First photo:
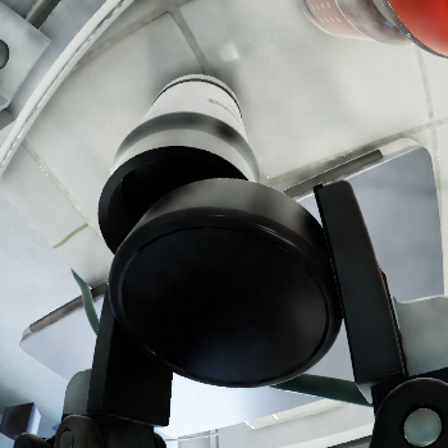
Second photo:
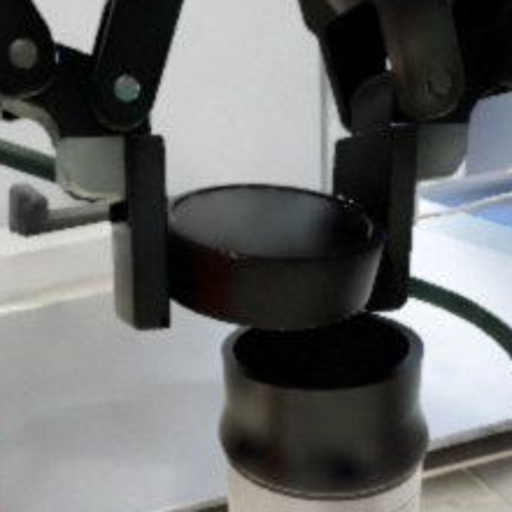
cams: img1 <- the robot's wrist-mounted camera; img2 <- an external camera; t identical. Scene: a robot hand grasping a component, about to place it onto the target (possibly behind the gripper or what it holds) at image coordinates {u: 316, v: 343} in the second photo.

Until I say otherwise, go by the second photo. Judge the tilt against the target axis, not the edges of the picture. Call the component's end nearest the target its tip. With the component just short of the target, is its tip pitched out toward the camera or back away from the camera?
Back away from the camera
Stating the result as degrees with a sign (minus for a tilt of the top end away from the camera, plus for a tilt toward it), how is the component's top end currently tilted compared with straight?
+6°
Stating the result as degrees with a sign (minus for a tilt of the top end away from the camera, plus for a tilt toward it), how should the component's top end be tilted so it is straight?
-6°
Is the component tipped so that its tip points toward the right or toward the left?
Its tip points toward the left.
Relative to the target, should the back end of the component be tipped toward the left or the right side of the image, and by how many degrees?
Toward the left side, 11 degrees
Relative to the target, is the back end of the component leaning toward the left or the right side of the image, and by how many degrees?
Toward the right side, 11 degrees
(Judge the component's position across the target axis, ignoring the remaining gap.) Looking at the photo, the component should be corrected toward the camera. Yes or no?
Yes
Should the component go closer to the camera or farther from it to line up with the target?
Closer
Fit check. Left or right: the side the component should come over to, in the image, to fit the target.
Right
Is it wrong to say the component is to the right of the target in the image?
Yes
